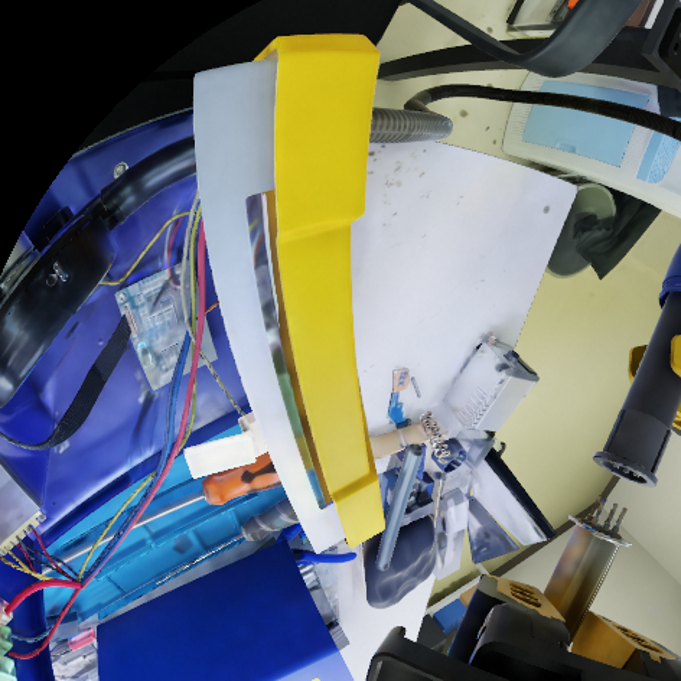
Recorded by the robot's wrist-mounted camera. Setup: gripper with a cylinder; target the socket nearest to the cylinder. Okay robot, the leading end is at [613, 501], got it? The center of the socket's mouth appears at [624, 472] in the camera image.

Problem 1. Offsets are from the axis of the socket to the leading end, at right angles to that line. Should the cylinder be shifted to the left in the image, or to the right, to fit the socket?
It should be shifted to the left.
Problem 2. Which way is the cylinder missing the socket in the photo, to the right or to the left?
It's missing it to the right.
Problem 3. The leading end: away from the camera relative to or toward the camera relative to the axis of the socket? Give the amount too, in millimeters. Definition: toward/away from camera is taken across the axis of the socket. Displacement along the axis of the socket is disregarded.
Can't tell exactly from this view: somewhere between 9.0 mm toward and 6.0 mm away. I'd look again from closer, or from another side.
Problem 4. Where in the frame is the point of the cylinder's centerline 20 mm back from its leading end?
[593, 545]
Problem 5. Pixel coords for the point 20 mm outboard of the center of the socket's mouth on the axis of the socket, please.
[604, 515]
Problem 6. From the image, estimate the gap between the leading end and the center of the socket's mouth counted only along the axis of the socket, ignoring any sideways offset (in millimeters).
13.8
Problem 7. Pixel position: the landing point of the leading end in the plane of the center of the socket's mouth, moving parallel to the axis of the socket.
[627, 471]
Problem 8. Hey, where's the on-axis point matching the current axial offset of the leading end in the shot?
[610, 501]
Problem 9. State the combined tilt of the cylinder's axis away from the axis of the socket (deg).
5
